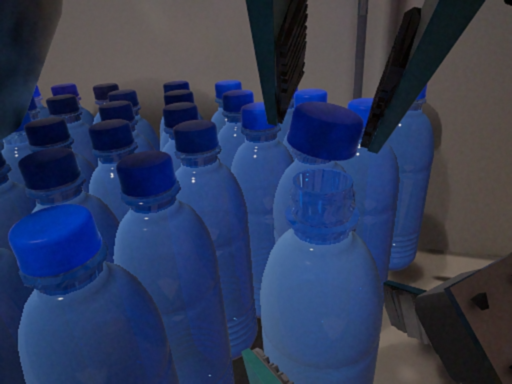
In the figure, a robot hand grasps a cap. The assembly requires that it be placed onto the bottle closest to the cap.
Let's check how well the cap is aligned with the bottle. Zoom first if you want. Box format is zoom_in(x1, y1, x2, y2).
zoom_in(250, 80, 370, 200)
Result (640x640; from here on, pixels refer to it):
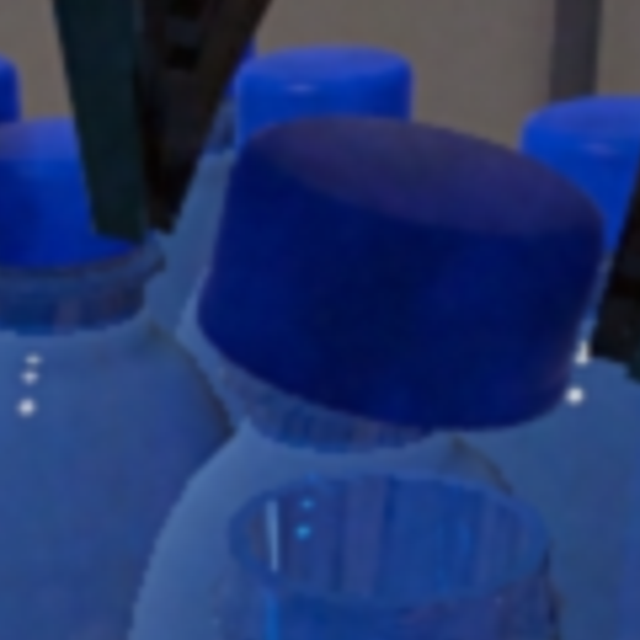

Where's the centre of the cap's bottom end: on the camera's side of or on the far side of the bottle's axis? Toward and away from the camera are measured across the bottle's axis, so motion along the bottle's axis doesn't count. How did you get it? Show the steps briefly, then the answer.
Lower end at (379, 343), bottle at (386, 532)
Gap along the axis ≈ 11.3 mm
Pushed straight on, it lands at (376, 476)
Its miss has a component of 55.7 px away from the camera
Scale that way ≈ 5.35 px/mm
Offset = 55.7 / 5.35 = 10.4 mm
So: Far side

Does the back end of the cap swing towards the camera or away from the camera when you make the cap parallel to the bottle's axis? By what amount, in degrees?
2° away

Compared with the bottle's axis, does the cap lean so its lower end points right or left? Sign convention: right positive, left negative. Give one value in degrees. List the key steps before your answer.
Lower end at (379, 343)
10 mm back along its center line: (411, 222)
If it were straight, that would be at (382, 218)
The difference has a component of 29.7 px right
At about 13.49 px/mm, that's 29.7 / 13.49 = 2.2 mm
Its back end leans asin(2.2 / 10) = 13° that way, so its lower end points left
So: -13

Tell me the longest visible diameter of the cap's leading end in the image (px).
378

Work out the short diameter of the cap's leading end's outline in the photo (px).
140

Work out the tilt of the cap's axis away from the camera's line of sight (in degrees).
68

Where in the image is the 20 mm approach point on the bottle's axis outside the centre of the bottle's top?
(392, 278)

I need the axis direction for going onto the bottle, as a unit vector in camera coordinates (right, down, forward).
[0.07, 0.89, 0.46]

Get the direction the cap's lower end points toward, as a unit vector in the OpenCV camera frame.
[-0.15, 0.84, 0.52]

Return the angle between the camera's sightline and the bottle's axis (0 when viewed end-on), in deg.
64

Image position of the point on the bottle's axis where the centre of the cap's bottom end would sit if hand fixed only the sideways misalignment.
(389, 392)
